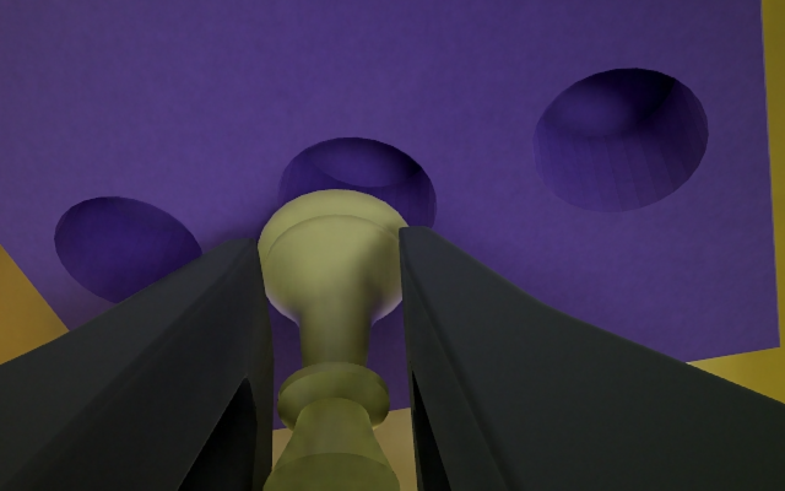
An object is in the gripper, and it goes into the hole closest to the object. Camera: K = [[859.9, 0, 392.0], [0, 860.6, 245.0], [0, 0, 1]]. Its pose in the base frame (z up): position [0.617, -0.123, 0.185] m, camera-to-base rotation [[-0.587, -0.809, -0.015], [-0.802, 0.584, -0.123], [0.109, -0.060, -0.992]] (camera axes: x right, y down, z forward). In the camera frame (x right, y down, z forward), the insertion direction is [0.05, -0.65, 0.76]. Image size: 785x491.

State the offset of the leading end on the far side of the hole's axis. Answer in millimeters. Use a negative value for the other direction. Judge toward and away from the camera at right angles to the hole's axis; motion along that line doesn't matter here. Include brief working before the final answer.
Leading end at (337, 249), hole at (357, 204)
Gap along the axis ≈ 5.9 mm
Pushed straight in, it lands at (342, 216)
Its miss has a component of 14.0 px farther from the camera
Scale that way ≈ 6.73 px/mm
Offset = 14.0 / 6.73 = 2.1 mm
Answer: +2.1
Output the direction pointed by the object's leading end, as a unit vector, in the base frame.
[0.54, -0.43, -0.73]
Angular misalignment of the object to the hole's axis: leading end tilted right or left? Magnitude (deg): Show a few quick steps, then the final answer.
Leading end at (337, 249)
30 mm back along its center line: (339, 477)
If it were straight, that would be at (301, 479)
The difference has a component of 37.7 px right
At about 11.76 px/mm, that's 37.7 / 11.76 = 3.2 mm
Its tail end leans asin(3.2 / 30) = 6° that way, so its leading end points left
Answer: Left, 6°
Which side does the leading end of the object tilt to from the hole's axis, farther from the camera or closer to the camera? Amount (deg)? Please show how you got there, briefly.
If it were straight, the object would be seen about 41° from end-on
It's seen about 40° from end-on
Its tail end leans 41 - 40 = 1° closer to the camera, so its leading end points farther from the camera
Answer: Farther, 1°
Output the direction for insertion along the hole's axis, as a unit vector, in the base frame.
[0.48, -0.52, -0.71]
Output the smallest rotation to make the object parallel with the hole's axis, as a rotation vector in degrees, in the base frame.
[-4, 2, -4]
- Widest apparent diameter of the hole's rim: 160 px
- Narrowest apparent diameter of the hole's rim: 125 px
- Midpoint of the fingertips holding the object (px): (334, 286)
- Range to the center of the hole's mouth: 9.9 cm
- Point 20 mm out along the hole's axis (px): (339, 329)
